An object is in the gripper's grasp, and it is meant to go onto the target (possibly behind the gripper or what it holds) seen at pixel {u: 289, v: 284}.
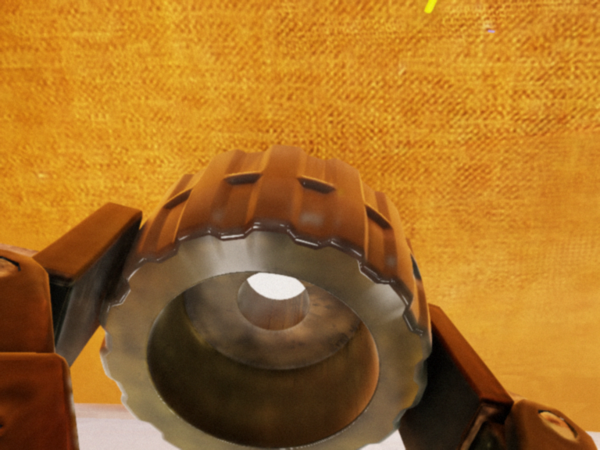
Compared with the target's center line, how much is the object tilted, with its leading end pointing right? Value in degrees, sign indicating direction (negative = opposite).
+1
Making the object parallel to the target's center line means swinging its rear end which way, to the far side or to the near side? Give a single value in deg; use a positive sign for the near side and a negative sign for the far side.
+5
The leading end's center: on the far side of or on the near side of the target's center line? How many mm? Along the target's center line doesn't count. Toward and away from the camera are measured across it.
6 mm to the near side
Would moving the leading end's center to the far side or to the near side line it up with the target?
far side
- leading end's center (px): (278, 270)
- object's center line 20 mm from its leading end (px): (269, 326)
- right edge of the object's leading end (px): (409, 285)
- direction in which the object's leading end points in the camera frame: [0.05, -0.46, 0.88]
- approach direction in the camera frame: [0.02, -0.39, 0.92]
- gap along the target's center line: 5 mm
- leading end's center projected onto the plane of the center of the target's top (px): (279, 260)
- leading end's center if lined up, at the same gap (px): (289, 294)
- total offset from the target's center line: 7 mm
